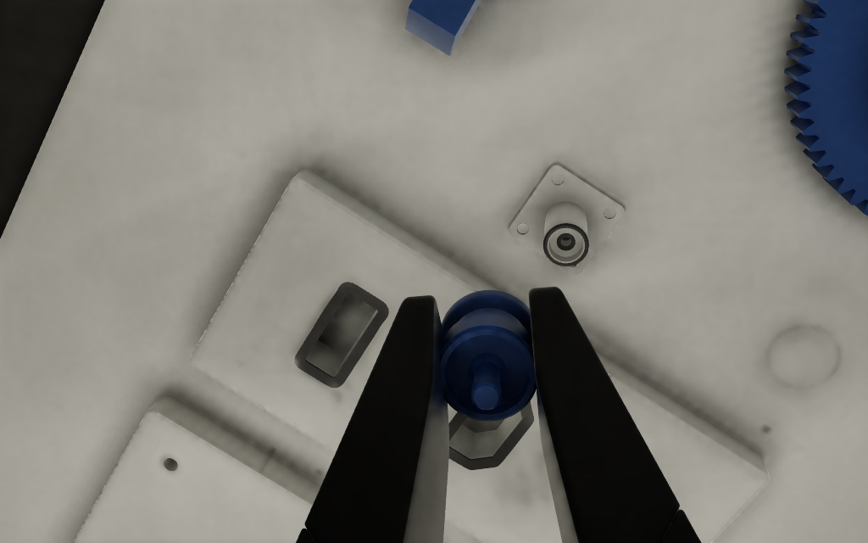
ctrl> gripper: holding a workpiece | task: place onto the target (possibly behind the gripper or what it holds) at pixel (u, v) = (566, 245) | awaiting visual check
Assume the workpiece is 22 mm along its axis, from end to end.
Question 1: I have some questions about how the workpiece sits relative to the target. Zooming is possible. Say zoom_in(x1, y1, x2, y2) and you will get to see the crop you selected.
zoom_in(350, 140, 660, 450)
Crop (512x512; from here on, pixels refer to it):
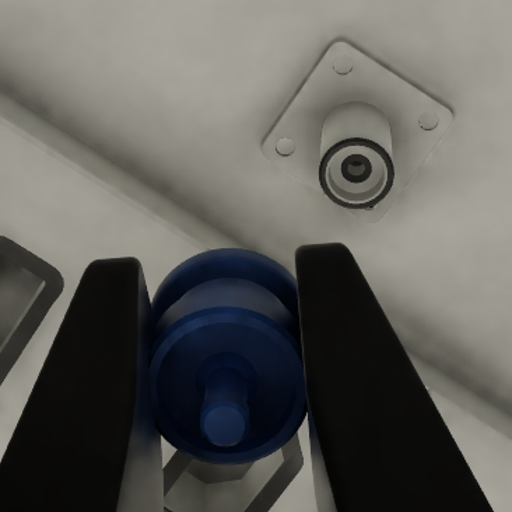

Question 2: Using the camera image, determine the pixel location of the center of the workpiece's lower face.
[230, 324]

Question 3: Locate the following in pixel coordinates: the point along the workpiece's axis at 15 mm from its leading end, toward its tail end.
[227, 389]

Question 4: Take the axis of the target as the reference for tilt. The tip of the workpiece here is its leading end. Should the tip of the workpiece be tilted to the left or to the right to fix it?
The tip should be tilted to the right.

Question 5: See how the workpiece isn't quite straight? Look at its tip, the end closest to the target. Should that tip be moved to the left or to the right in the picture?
Right

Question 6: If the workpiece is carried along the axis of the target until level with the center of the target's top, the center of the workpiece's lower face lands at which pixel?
[257, 176]

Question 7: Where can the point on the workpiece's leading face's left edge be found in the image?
[148, 317]

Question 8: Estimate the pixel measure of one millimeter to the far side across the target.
8.5

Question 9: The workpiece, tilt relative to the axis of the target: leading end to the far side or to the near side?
Far side

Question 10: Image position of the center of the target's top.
[356, 175]

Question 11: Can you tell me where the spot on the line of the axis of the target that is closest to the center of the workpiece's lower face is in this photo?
[357, 325]

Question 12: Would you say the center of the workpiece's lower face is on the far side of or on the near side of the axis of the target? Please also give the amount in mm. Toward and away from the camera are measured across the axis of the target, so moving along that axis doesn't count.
1.1 mm to the far side

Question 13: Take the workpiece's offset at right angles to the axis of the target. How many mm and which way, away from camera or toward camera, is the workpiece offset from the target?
1.1 mm away from the camera.

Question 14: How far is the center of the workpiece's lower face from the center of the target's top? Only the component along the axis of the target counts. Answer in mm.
40.5 mm

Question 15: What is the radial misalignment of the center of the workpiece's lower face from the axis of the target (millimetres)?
11.0
